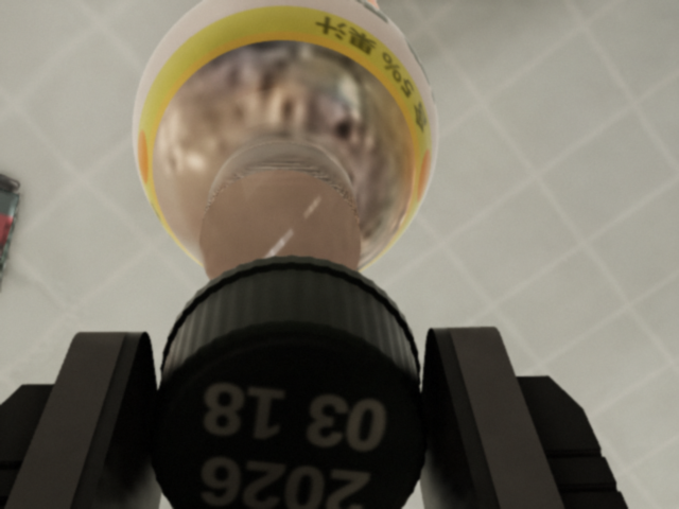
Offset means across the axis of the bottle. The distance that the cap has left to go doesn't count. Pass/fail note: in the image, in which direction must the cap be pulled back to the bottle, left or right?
Left
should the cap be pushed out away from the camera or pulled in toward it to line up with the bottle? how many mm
pulled in toward the camera, 2.9 mm
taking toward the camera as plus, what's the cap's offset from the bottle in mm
-2.9 mm
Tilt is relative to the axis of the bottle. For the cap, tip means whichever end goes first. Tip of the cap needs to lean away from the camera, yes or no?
No
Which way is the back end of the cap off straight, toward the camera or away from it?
Toward the camera, by 2°.
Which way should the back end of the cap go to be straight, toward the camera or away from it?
Away from the camera, by 2°.
